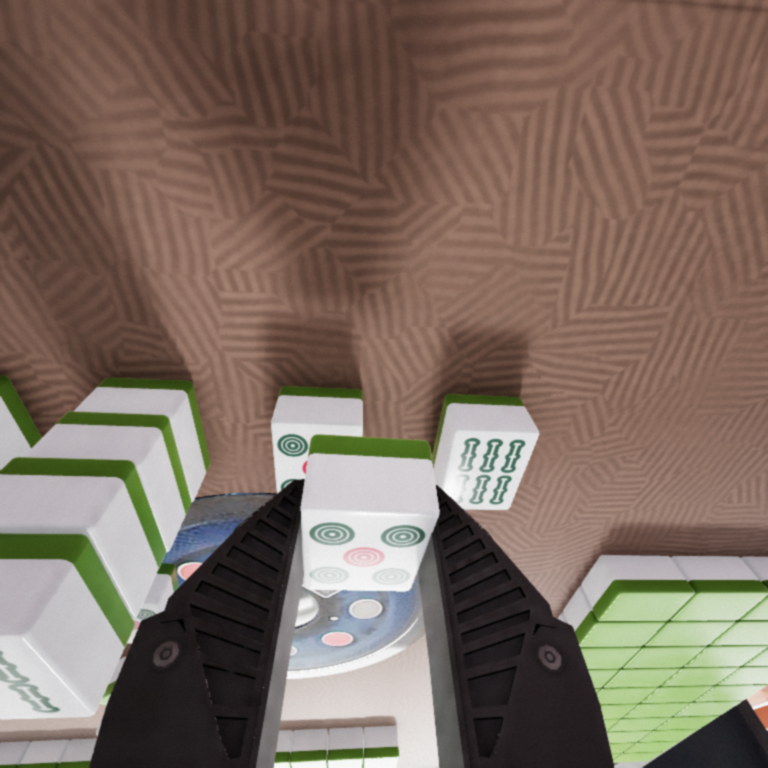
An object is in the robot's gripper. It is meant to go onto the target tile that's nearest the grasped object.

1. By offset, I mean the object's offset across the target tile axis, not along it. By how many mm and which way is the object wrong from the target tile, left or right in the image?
18 mm right
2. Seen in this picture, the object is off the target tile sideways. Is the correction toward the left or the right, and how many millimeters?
Toward the left, 18 mm
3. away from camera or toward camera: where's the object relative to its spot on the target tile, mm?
toward camera, 21 mm
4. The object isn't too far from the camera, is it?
No, it isn't.
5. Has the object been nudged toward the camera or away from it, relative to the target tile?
Toward it
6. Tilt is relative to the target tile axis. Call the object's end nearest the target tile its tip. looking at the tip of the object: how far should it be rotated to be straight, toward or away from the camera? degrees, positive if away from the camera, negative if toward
+7°
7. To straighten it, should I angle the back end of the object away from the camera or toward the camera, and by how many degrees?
Toward the camera, 7 degrees
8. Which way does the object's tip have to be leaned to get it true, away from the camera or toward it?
Away
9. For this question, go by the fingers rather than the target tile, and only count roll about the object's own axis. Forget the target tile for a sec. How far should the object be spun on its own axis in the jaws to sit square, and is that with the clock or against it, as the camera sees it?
2 degrees against the clock
